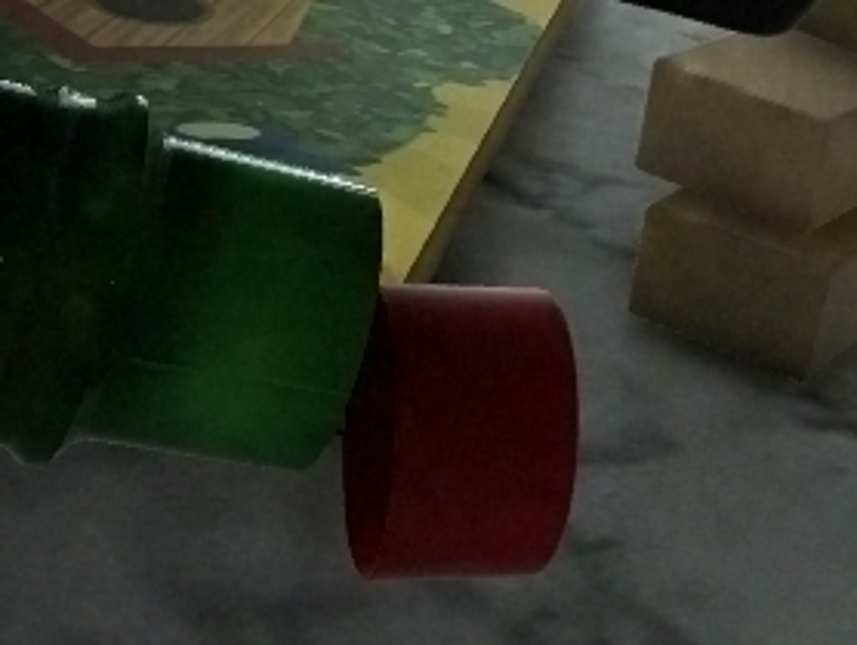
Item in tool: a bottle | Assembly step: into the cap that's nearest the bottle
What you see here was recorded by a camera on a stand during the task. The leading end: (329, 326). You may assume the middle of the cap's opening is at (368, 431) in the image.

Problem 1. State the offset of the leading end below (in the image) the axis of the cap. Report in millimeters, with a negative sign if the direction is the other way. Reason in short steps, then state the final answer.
Leading end at (329, 326), cap at (368, 431)
Gap along the axis ≈ 4.1 mm
Pushed straight in, it lands at (384, 327)
Its miss has a component of 104.0 px up in the image
Scale that way ≈ 12.93 px/mm
Offset = 104.0 / 12.93 = 8.0 mm
=> -8.0
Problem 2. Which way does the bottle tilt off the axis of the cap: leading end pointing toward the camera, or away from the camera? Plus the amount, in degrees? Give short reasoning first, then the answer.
If it were straight, the bottle would be seen about 81° from end-on
It's seen about 76° from end-on
Its rear end leans 81 - 76 = 5° toward the camera, so its leading end points away from the camera
=> away, 5°
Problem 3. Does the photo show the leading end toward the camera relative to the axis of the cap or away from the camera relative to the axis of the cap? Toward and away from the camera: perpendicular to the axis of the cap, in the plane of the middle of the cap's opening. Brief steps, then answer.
Leading end at (329, 326), cap at (368, 431)
Gap along the axis ≈ 4.1 mm
Pushed straight in, it lands at (384, 327)
Its miss has a component of 12.4 px toward the camera
Scale that way ≈ 2.35 px/mm
Offset = 12.4 / 2.35 = 5.3 mm
=> toward
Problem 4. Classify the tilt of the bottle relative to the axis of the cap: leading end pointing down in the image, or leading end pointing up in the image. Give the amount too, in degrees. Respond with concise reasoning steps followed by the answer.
Leading end at (329, 326)
20 mm back along its center line: (45, 269)
If it were straight, that would be at (34, 320)
The difference has a component of 50.8 px up in the image
At about 14.21 px/mm, that's 50.8 / 14.21 = 3.6 mm
Its rear end leans asin(3.6 / 20) = 10° that way, so its leading end points down in the image
=> down, 10°
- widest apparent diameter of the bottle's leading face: 297 px
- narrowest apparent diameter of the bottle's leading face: 76 px
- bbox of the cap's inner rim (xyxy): [343, 289, 396, 576]
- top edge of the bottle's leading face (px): (362, 184)
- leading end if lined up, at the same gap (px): (314, 431)
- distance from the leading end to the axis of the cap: 9.6 mm
